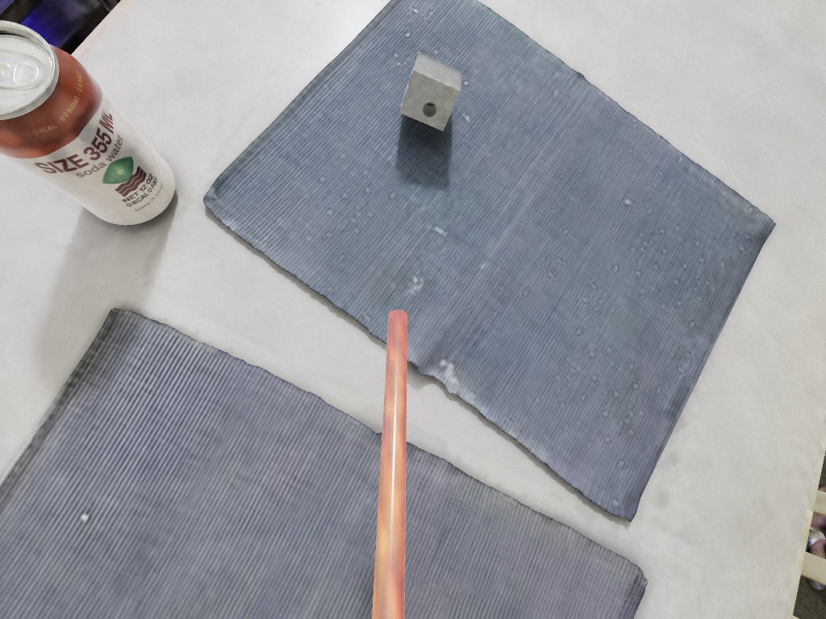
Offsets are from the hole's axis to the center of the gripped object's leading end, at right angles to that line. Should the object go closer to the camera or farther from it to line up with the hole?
Closer
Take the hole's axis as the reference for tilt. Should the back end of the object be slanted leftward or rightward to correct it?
It should be slanted leftward.
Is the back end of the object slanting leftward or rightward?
It slants rightward.
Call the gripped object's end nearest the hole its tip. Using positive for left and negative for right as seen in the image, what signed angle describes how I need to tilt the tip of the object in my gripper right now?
-5°
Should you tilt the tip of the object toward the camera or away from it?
toward
